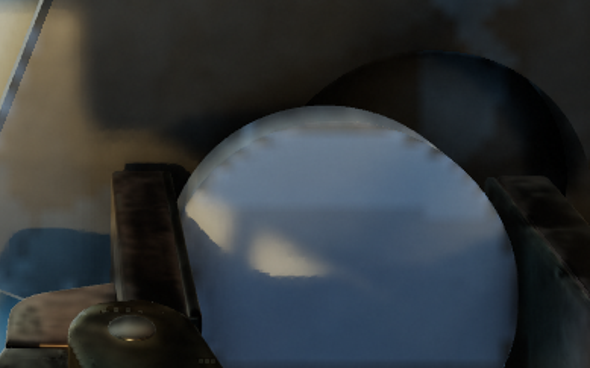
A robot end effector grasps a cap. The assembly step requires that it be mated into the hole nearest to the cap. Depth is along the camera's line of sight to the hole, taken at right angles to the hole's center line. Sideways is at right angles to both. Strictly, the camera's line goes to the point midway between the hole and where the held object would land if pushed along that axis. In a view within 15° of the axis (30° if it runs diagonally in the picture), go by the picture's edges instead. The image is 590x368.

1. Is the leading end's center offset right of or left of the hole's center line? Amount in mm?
Left, 14.1 mm
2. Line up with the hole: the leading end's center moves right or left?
Right
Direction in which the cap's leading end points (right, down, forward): [0.13, -0.04, 0.99]
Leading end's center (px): [325, 263]
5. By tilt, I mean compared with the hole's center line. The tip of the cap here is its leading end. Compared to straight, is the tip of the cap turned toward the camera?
No
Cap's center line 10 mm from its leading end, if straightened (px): [339, 295]
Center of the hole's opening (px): [426, 208]
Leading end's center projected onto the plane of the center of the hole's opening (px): [320, 251]
